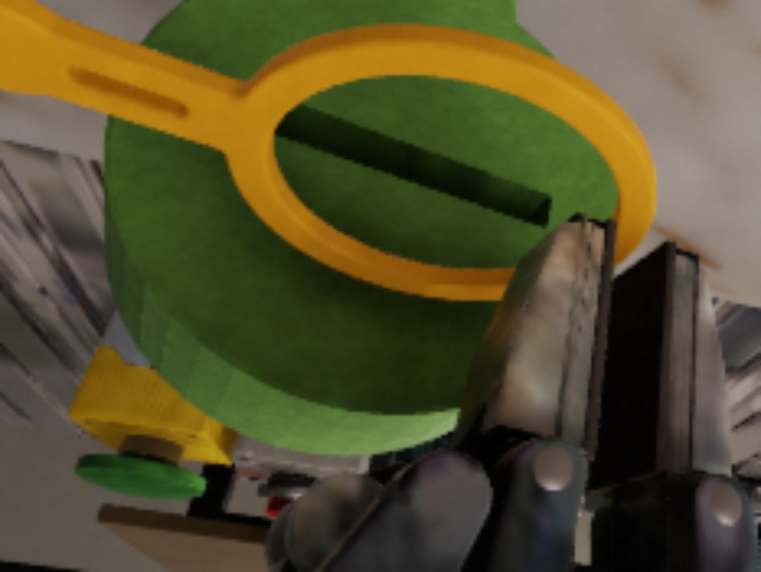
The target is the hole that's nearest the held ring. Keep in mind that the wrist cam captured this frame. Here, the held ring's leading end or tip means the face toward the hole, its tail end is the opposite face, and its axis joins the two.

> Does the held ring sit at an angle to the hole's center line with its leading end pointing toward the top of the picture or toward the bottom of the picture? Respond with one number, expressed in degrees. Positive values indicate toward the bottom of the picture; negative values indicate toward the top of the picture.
+5

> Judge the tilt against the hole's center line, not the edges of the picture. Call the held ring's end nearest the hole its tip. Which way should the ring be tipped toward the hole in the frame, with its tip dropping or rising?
rising

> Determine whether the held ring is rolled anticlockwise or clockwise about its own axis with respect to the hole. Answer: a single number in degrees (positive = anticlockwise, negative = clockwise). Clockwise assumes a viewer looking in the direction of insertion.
+1

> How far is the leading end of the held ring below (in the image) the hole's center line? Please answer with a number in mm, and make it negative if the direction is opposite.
+26.2
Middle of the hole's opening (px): [403, 160]
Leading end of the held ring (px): [388, 279]
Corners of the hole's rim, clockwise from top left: [241, 82], [552, 196], [547, 229], [225, 117]
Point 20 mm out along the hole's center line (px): [435, 107]
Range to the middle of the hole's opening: 16.4 cm
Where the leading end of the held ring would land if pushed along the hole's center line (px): [384, 285]
